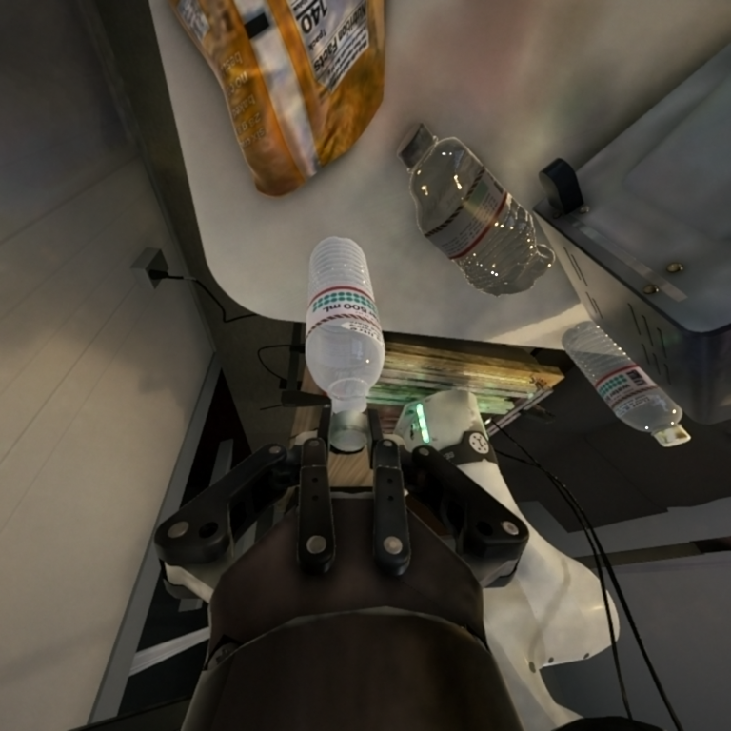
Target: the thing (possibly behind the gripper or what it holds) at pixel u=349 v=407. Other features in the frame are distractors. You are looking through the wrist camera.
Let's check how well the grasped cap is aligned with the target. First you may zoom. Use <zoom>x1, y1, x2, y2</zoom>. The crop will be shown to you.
<zoom>290, 380, 390, 480</zoom>
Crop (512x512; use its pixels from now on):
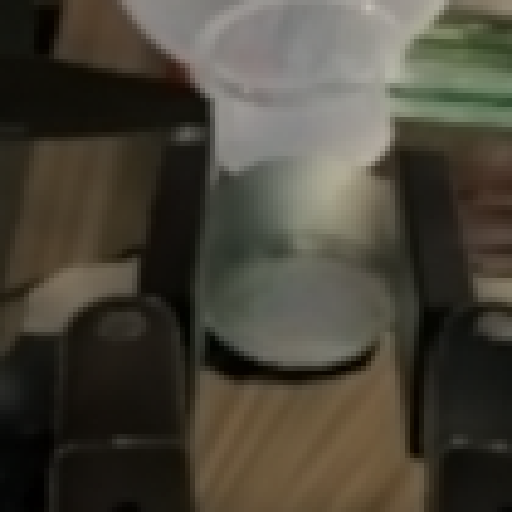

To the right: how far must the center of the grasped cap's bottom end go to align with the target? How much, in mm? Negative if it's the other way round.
0.7

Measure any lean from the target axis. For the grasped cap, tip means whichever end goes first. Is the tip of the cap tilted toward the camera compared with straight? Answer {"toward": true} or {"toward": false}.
{"toward": false}

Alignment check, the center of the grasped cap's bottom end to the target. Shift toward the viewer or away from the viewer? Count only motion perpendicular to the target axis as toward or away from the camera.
Toward

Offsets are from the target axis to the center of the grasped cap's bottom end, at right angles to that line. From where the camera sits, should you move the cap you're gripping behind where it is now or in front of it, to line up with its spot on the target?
In front

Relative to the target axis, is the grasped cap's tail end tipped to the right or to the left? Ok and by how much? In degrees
5 degrees left

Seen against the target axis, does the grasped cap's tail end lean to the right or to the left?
Left

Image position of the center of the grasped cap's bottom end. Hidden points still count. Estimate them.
(305,223)

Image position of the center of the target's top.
(303,141)

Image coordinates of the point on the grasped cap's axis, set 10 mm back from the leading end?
(302,283)

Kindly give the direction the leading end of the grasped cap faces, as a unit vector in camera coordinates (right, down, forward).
[-0.02, -0.62, 0.79]

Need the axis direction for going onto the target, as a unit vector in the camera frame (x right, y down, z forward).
[-0.11, -0.77, 0.63]

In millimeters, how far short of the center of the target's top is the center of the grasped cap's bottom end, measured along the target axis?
6.8 mm

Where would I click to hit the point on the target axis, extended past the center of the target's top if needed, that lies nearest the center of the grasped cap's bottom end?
(307,187)

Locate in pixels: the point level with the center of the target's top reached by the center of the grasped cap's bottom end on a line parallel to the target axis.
(301,178)
